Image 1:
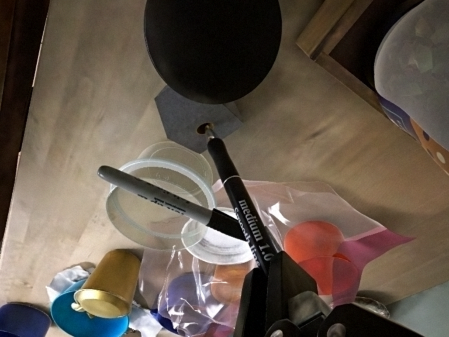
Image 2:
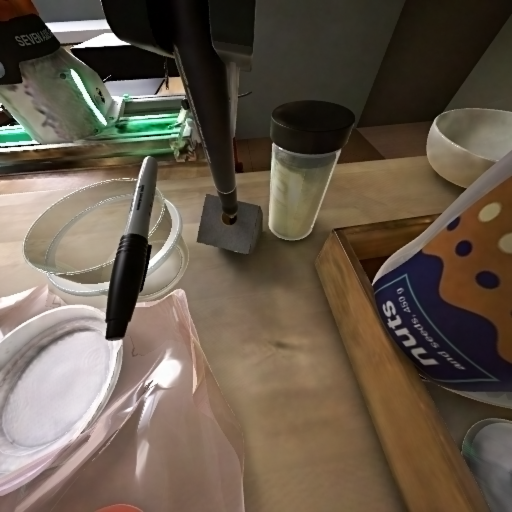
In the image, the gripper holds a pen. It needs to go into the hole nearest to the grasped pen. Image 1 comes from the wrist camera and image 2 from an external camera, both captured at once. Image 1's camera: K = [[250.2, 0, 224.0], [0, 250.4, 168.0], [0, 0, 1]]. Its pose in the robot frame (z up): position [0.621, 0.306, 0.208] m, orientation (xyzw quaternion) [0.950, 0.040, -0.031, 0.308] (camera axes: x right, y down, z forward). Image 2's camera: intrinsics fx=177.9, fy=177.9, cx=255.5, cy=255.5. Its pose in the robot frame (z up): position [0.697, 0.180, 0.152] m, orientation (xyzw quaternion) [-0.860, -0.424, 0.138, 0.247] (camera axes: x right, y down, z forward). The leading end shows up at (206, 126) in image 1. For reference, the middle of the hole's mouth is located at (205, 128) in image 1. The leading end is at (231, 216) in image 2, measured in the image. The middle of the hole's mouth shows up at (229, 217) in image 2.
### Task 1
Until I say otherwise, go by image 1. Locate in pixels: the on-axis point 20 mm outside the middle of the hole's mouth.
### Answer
(214, 151)
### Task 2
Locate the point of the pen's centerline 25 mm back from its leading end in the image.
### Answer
(217, 150)
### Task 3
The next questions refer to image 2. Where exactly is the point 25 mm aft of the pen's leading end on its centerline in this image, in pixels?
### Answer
(229, 204)
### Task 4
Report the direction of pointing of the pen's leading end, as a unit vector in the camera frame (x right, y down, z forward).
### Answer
[-0.07, 0.11, 0.99]
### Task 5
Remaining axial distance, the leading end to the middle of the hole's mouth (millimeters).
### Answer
0 mm
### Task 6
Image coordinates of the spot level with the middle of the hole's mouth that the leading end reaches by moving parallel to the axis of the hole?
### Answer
(232, 216)
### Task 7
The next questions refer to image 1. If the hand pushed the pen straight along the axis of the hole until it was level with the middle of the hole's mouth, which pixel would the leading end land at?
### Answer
(206, 126)
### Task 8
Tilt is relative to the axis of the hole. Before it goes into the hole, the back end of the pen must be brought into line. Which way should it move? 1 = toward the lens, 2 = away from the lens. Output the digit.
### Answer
2
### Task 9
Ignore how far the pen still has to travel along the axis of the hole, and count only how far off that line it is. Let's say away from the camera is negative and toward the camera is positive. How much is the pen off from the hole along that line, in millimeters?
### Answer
+2 mm
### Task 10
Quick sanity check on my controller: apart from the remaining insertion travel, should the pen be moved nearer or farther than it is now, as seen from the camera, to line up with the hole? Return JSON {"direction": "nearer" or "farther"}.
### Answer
{"direction": "farther"}
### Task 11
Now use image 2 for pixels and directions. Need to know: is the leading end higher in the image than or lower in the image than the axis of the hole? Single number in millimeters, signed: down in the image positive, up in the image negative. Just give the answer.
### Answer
-1
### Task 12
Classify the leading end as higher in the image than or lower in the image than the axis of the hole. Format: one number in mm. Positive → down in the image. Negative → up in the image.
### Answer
-1
